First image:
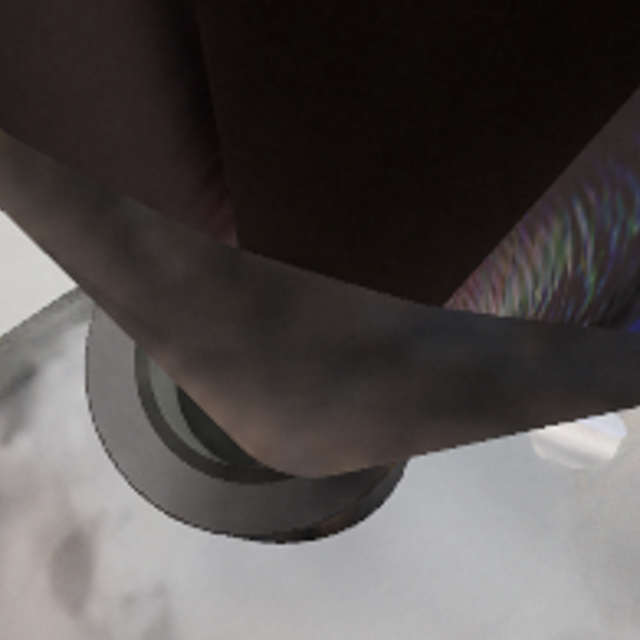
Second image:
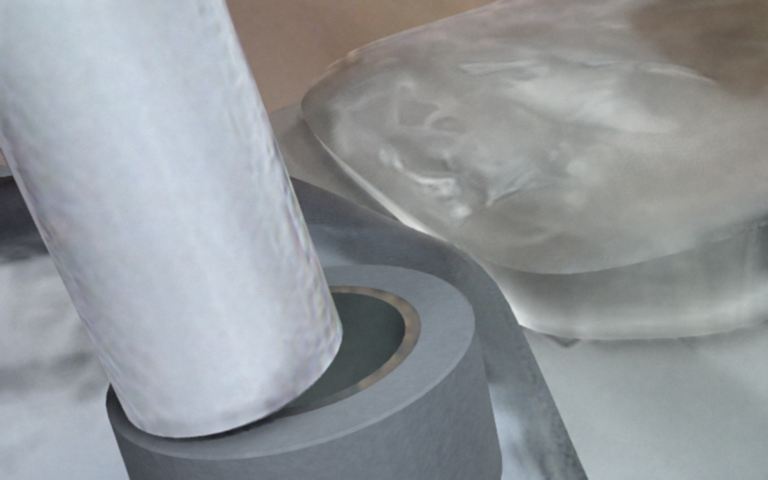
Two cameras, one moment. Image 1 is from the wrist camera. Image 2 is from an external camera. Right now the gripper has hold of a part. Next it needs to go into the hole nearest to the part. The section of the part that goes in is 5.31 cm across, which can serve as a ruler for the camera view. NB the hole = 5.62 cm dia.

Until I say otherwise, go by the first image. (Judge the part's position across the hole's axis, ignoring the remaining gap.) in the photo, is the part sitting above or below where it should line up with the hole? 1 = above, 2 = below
2
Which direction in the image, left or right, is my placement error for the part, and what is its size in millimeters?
Right, 15 mm
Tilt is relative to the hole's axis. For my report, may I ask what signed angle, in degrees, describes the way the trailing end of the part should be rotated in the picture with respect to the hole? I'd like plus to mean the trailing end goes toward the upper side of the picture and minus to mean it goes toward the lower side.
+2°
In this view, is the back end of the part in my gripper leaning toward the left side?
No
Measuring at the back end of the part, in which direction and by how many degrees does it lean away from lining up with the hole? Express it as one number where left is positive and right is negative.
-6°
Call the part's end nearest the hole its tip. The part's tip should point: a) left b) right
b
